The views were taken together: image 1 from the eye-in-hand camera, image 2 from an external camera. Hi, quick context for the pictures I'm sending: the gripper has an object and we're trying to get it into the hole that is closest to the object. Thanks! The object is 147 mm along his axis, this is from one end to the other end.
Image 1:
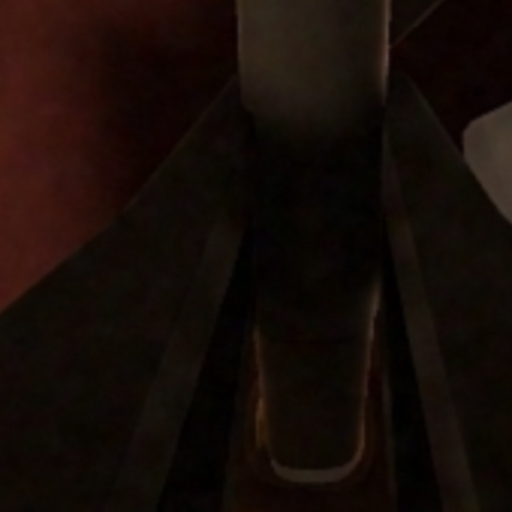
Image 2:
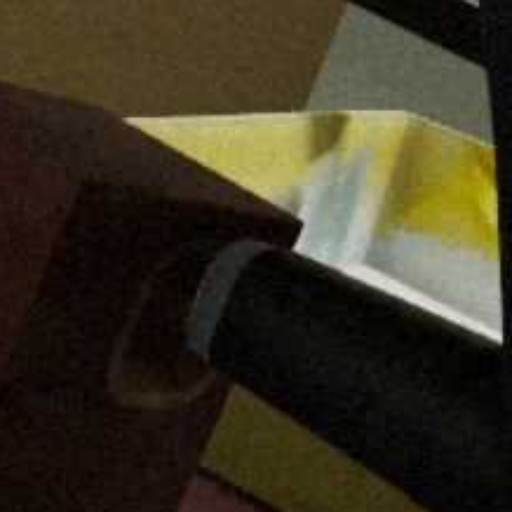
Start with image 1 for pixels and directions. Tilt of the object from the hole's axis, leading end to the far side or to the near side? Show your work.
If it were straight, the object would be seen about 37° from end-on
It's seen about 35° from end-on
Its tail end leans 37 - 35 = 2° to the near side, so its leading end points to the far side
=> Far side
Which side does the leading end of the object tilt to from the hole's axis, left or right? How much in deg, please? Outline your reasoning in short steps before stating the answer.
Leading end at (314, 440)
50 mm back along its center line: (316, 115)
If it were straight, that would be at (361, 110)
The difference has a component of 44.1 px left
At about 9.34 px/mm, that's 44.1 / 9.34 = 4.7 mm
Its tail end leans asin(4.7 / 50) = 5° that way, so its leading end points right
=> Right, 5 deg
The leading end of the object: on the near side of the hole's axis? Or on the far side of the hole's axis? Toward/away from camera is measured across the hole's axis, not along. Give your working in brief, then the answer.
Image 1: leading end at (314, 440), hole at (310, 423)
Image 2: leading end at (226, 294), hole at (185, 325)
Let g be the gap along the axis, d the offset away from image 1's camera, and s the offset to the right in image 1
s ≈ 0.8 mm
In image 1 it looks -1.8 mm out along the axis: 0.6 g + 0.8 d = -1.8
In image 2 it looks -4.3 mm across the axis (down is positive): 0.98 d + 0.2 s = -4.3
Solving: g = 3.1 mm, d = -4.6 mm
=> Near side
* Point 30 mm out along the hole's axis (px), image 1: (335, 243)
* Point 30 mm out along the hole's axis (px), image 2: (444, 491)
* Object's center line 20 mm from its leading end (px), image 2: (412, 395)
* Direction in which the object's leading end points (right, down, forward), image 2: [-0.78, -0.43, 0.45]
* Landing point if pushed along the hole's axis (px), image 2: (202, 279)
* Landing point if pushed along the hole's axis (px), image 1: (311, 458)
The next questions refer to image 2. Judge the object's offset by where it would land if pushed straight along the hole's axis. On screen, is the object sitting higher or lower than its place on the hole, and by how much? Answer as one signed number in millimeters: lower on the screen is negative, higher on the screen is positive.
+4.3 mm
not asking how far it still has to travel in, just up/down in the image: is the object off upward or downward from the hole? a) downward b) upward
b
